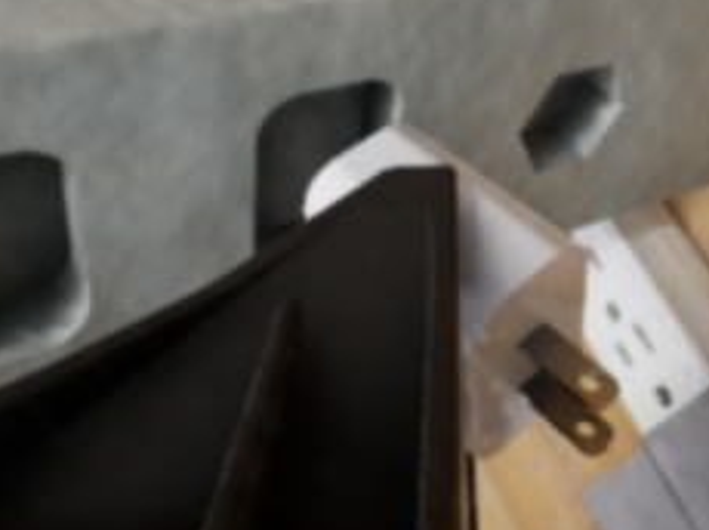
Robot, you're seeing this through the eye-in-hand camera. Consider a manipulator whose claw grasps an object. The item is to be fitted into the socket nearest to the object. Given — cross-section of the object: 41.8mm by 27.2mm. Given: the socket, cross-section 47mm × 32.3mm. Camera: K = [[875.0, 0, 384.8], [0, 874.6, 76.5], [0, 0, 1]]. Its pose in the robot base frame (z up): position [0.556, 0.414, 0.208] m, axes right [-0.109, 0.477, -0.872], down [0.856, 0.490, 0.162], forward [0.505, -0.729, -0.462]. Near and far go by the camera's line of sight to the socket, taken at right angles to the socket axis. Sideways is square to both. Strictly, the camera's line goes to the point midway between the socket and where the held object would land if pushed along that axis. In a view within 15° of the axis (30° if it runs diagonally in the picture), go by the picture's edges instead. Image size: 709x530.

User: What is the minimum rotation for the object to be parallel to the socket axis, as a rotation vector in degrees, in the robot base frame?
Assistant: [11, 0, -1]

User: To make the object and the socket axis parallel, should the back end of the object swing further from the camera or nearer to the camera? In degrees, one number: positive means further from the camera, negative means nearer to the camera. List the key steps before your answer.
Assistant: If it were straight, the object would be seen about 50° from end-on
It's seen about 55° from end-on
Its back end leans 55 - 50 = 5° further from the camera, so its leading end points nearer to the camera
Answer: -5

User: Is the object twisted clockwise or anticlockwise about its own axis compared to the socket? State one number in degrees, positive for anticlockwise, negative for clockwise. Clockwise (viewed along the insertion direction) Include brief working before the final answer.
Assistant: Across its leading end, its midline runs from [314, 260] to [422, 186]
Matched to the socket, that would run from [313, 249] to [422, 197]
So it's rolled about 13° anticlockwise
Answer: 13

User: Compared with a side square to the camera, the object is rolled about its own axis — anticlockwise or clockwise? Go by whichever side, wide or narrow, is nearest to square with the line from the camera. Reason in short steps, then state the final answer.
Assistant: Across its leading end, its midline runs from [314, 260] to [422, 186]
Square to the camera, that would run from [324, 277] to [415, 168]
So it's rolled about 26° clockwise
Answer: clockwise

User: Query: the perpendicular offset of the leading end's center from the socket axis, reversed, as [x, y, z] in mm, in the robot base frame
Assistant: [1.7, 0.0, 1.4]

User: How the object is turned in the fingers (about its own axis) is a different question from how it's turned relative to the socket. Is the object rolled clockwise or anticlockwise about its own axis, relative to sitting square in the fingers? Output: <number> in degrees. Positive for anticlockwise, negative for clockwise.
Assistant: -1

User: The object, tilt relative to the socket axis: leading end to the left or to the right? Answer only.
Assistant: left

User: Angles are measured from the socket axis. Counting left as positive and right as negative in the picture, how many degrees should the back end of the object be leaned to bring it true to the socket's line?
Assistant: 10°
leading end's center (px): [370, 222]
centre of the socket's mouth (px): [327, 182]
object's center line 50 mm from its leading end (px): [570, 392]
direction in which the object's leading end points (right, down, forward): [-0.64, -0.43, 0.64]
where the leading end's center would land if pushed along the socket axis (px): [334, 174]
